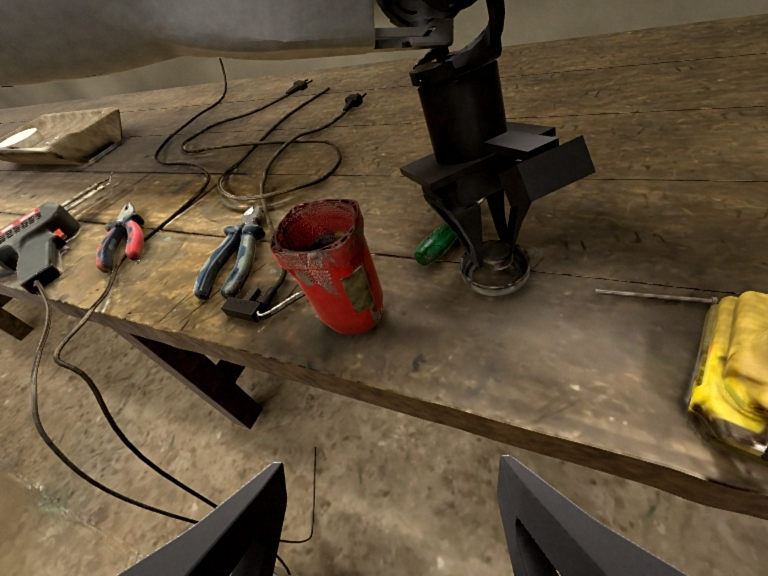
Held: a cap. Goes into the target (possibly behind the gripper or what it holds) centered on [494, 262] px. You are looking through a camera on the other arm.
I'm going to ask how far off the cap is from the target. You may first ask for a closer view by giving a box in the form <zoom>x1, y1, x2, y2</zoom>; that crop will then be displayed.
<zoom>430, 180, 570, 320</zoom>
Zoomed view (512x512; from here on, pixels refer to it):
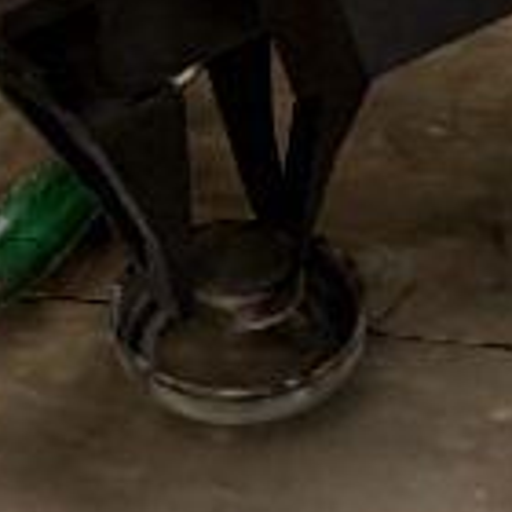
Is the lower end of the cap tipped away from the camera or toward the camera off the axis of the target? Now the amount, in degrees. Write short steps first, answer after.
Lower end at [237, 290]
10 mm back along its center line: [234, 260]
If it were straight, that would be at [237, 262]
The difference has a component of 2.1 px away from the camera
At about 2.8 px/mm, that's 2.1 / 2.8 = 0.8 mm
Its back end leans asin(0.8 / 10) = 5° that way, so its lower end points toward the camera
Answer: toward, 5°
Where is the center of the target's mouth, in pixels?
[236, 301]
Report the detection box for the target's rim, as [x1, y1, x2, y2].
[117, 223, 361, 389]
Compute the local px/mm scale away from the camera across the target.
2.8
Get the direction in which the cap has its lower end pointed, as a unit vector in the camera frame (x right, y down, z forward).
[0.27, 0.71, 0.65]
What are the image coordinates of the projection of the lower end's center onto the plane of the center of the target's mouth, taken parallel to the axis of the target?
[238, 298]
